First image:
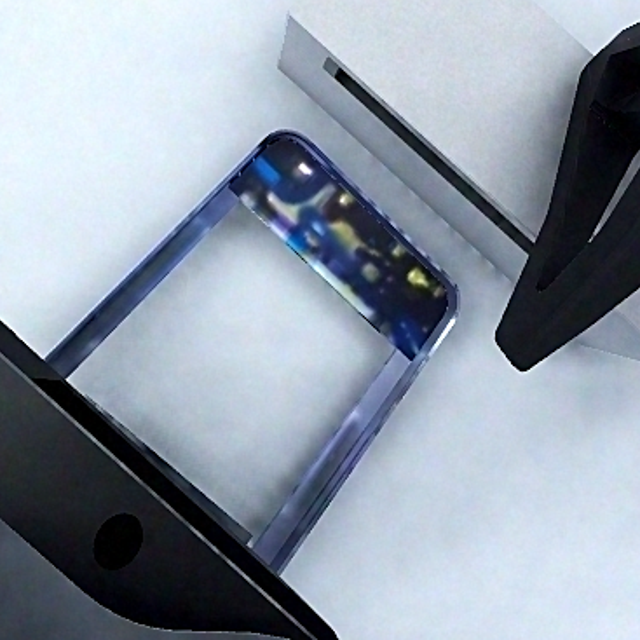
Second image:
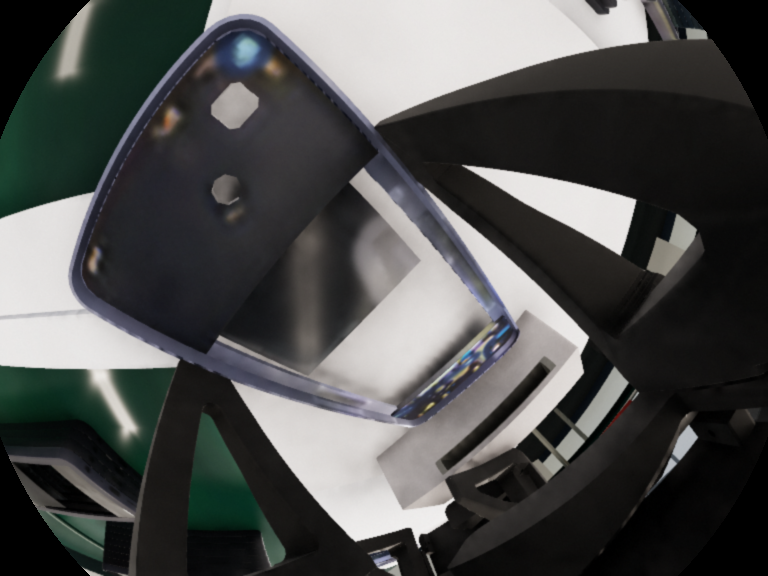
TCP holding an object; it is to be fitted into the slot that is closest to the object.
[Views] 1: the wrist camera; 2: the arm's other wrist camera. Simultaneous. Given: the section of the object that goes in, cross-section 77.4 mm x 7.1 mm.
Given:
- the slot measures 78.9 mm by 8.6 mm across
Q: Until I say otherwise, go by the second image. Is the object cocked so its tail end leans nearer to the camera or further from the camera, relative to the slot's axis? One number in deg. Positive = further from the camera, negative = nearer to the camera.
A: -5

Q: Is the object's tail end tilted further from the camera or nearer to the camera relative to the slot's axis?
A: Nearer

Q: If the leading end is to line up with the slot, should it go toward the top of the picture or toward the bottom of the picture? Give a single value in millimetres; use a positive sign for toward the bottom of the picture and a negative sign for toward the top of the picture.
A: 11.3

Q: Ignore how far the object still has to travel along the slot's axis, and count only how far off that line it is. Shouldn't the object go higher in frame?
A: No

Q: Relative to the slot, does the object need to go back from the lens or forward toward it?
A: Forward toward the lens, 19.8 mm.

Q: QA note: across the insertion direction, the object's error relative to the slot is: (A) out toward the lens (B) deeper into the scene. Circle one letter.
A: B

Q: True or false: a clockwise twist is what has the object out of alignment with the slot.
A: True

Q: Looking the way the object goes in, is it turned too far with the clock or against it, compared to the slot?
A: With it

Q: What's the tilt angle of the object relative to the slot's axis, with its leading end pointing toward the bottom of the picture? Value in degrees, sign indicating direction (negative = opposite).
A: -1
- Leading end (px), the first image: x=377, y=209
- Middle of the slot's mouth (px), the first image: x=445, y=171
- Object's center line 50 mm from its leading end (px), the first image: x=261, y=346
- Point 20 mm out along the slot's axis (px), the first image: x=399, y=228
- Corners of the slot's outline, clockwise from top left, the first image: x=339, y=66, x=564, y=271, x=546, y=270, x=333, y=77
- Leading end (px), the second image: x=466, y=381
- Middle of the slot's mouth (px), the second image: x=495, y=419
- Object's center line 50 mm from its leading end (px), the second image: x=420, y=355
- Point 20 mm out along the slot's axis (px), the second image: x=481, y=414
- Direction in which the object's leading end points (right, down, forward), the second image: [0.60, 0.47, 0.65]
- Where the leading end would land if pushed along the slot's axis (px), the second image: x=477, y=387
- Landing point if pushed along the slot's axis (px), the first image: x=407, y=172

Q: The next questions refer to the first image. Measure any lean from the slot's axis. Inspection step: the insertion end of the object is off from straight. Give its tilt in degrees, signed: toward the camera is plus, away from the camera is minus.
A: -5°

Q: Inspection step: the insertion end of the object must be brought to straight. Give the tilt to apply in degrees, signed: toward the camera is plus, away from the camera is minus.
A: 5°
